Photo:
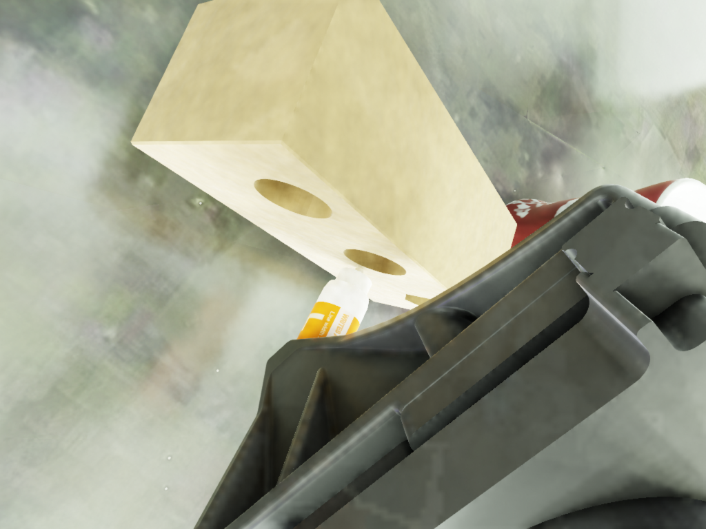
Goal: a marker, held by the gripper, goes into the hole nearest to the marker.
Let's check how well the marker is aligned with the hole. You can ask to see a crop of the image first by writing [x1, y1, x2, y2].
[290, 190, 460, 360]
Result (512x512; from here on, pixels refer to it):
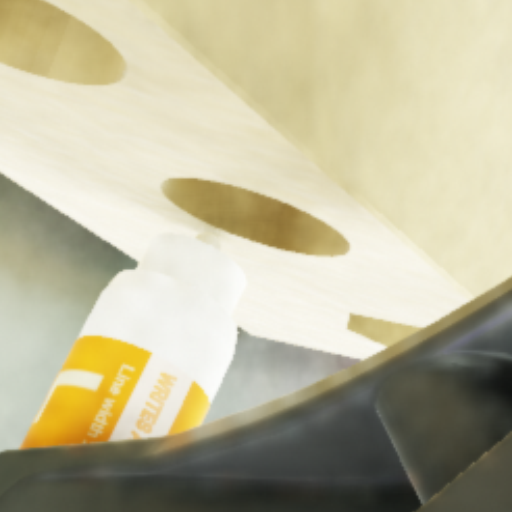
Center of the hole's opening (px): [254, 218]
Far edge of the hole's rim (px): [246, 239]
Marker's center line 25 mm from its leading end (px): [122, 414]
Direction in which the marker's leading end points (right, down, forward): [0.41, -0.81, 0.42]
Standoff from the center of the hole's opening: 1 mm
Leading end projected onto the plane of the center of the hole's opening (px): [215, 225]
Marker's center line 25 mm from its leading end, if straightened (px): [142, 432]
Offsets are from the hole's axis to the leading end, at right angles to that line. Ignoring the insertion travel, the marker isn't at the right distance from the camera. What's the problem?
It's too far from the camera.
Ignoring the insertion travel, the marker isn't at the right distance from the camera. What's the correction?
Bring it closer to the camera.
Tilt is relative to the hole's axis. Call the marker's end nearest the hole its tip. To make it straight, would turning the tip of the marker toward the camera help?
Yes
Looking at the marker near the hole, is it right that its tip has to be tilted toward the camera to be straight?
Yes
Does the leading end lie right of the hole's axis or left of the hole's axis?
Left
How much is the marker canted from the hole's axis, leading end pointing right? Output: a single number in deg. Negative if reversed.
6
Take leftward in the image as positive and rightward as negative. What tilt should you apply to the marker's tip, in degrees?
6°
